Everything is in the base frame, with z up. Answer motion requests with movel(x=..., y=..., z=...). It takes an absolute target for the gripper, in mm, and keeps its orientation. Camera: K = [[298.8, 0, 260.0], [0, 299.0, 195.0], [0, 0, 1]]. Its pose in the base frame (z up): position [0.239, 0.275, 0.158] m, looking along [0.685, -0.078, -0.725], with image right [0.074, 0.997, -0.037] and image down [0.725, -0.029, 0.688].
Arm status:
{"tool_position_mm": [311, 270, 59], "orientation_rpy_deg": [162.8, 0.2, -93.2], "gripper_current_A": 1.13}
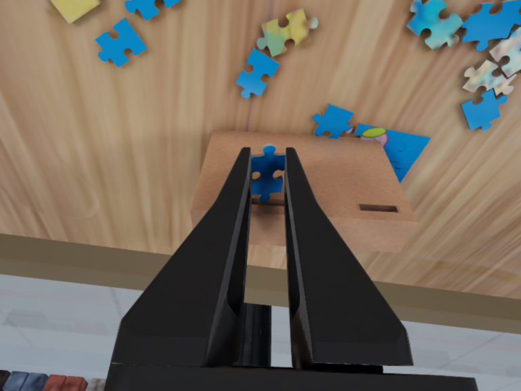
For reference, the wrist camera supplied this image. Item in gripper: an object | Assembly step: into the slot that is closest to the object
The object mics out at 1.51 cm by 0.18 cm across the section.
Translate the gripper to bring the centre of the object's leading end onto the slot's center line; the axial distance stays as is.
movel(x=311, y=273, z=59)

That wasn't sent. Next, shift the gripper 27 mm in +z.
movel(x=311, y=270, z=86)
